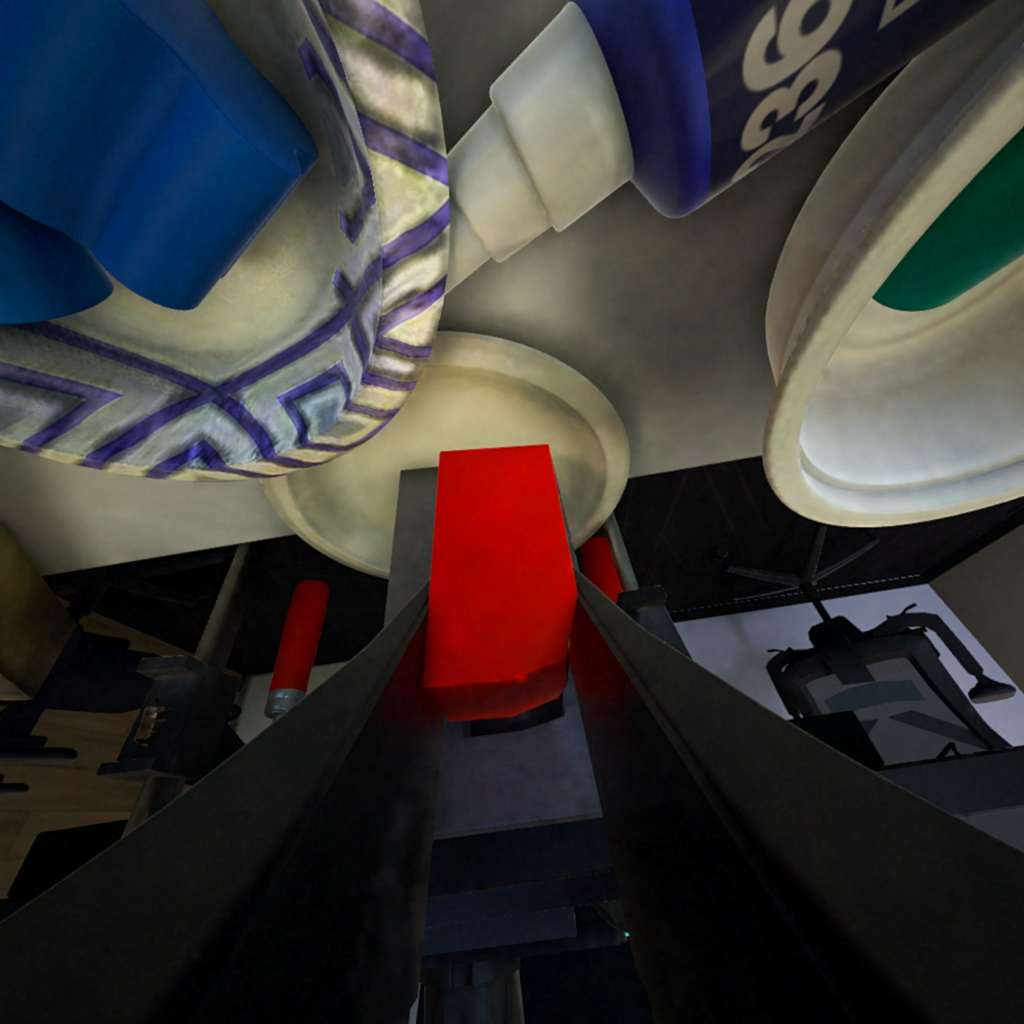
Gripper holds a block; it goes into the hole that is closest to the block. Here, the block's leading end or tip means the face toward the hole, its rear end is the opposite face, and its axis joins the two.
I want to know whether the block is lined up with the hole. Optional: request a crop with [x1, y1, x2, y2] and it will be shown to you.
[300, 400, 750, 850]
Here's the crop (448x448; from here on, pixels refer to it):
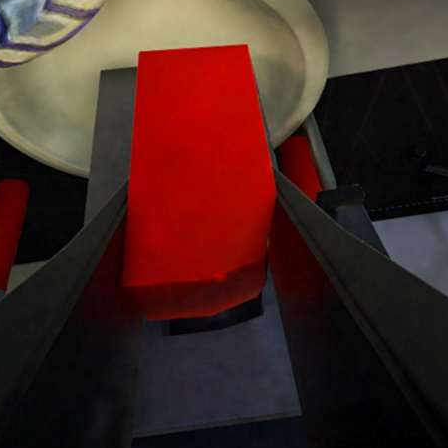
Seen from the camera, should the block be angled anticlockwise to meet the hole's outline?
Yes
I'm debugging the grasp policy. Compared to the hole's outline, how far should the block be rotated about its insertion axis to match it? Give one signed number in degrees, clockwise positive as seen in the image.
-2°
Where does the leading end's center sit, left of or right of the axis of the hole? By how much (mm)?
0.3 mm left
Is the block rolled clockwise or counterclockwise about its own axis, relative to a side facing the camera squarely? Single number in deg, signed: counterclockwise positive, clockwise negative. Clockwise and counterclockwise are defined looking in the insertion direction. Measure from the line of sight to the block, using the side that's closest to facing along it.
-2
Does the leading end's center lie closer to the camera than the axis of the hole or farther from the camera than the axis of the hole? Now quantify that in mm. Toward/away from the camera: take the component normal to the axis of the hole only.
1.9 mm closer
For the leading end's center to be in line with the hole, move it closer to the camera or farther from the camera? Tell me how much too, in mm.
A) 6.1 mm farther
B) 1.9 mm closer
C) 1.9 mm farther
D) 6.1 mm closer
C
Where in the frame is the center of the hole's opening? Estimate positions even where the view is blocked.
(208, 222)
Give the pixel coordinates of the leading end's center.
(204, 197)
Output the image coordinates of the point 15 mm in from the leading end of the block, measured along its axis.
(201, 169)
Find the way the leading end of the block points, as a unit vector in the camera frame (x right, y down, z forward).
[0.03, 0.63, 0.78]
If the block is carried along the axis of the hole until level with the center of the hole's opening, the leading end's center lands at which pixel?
(208, 228)
